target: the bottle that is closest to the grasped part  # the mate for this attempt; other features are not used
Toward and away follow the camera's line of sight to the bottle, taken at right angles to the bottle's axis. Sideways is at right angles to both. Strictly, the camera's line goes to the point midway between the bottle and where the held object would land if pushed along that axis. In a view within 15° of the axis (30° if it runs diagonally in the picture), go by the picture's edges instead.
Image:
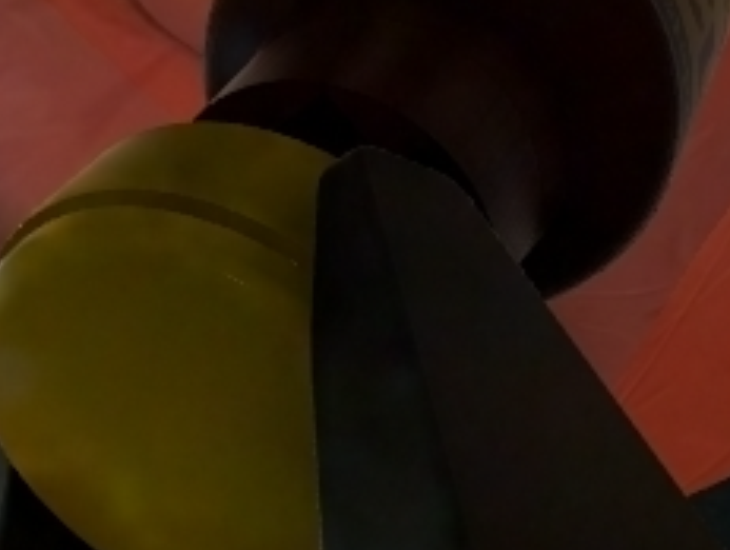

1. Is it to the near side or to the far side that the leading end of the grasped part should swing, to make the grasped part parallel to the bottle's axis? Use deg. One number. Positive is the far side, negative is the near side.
0.5
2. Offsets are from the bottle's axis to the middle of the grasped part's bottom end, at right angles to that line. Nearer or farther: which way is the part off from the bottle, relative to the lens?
Farther
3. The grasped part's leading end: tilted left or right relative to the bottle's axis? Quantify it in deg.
left, 0.5°
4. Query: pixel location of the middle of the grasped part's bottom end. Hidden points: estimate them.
[260, 334]
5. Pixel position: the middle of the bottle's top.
[322, 246]
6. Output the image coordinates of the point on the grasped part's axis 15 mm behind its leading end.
[176, 451]
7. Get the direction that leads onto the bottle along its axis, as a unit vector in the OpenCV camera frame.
[0.44, -0.59, 0.68]
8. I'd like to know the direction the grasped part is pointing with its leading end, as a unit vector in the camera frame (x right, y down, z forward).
[0.44, -0.60, 0.67]
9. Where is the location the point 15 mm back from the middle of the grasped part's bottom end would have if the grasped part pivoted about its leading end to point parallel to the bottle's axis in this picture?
[175, 449]
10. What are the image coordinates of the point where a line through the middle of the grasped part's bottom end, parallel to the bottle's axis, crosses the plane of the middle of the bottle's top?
[306, 271]
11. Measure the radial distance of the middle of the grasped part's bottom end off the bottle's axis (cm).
0.3 cm
